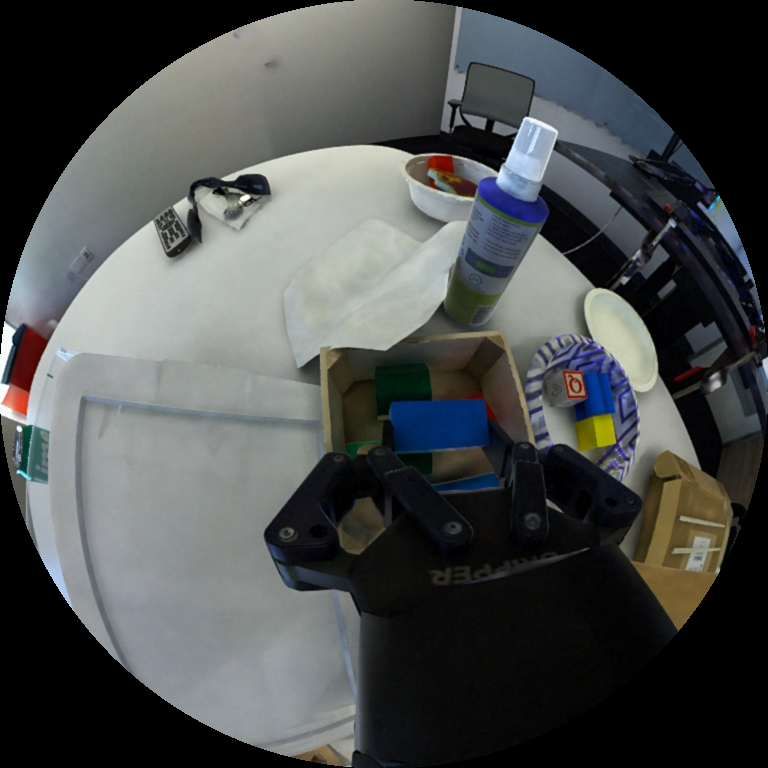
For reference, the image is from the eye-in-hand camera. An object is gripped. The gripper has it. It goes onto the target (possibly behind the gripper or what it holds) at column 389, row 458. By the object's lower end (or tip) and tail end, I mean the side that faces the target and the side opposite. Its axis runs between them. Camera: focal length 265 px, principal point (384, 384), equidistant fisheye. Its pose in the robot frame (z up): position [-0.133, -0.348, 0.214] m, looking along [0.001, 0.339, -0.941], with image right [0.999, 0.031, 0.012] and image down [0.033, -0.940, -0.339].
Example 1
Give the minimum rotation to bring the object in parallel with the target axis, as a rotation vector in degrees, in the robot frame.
[-1, -1, 0]

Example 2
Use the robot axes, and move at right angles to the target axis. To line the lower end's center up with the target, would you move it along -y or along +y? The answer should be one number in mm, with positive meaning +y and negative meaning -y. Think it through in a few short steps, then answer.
Move right ≈ -29.2 mm, along [1.00, 0.03, 0.00]
Move down in the image ≈ 18.2 mm, along [0.03, -1.00, 0.00]
y: -29.2 × 0.03 + 18.2 × -1.0 = -19.1 mm
=> -19.1

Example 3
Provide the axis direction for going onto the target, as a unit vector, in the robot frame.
[0.00, 0.00, -1.00]

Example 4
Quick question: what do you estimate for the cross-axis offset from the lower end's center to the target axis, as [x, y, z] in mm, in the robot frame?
[-28.6, -19.1, 0.0]

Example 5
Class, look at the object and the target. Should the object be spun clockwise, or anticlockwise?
anticlockwise

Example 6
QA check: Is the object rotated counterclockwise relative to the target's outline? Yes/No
No

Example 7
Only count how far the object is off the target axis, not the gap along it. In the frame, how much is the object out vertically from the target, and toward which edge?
18.2 mm, toward the top edge

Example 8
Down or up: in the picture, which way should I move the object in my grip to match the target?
down
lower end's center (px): (432, 431)
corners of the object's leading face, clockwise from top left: (388, 412), (469, 409), (473, 449), (390, 454)
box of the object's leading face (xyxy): [388, 409, 473, 454]
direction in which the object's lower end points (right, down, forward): [-0.03, 0.32, 0.95]

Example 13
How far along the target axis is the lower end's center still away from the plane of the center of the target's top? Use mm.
Hard to tell from nearly end-on: roughly 0 to 11 mm. A look from the side would settle it.
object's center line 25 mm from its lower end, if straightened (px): (439, 424)
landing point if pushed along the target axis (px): (431, 431)
